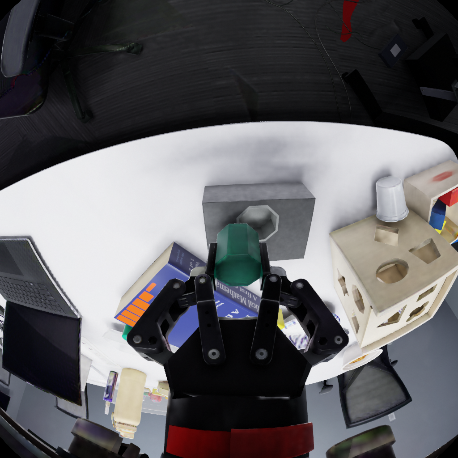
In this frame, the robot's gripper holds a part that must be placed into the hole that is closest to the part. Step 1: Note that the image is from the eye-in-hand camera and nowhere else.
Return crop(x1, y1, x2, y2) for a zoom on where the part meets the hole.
crop(180, 170, 320, 310)
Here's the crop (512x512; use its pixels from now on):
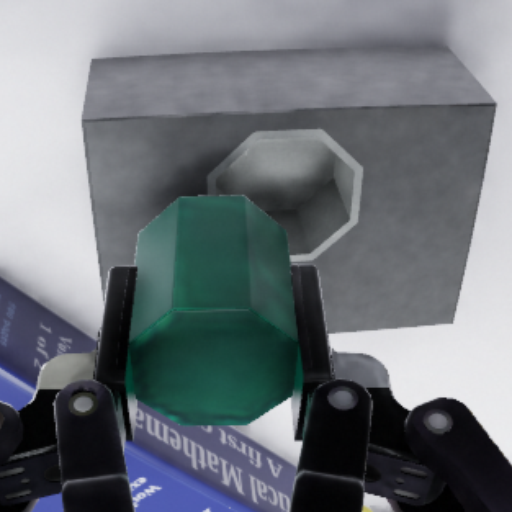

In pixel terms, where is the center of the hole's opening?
(285, 199)

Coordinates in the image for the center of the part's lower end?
(212, 255)

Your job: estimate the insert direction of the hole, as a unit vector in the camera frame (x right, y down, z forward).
[-0.04, -0.56, 0.83]

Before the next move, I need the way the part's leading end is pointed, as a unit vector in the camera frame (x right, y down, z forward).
[0.02, -0.59, 0.80]

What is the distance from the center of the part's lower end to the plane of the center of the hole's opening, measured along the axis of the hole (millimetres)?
23

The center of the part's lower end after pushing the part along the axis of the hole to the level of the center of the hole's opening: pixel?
(206, 205)

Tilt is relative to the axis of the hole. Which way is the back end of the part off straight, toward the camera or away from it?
Away from the camera, by 2°.

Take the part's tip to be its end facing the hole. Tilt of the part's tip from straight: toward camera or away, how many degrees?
Toward, 2°
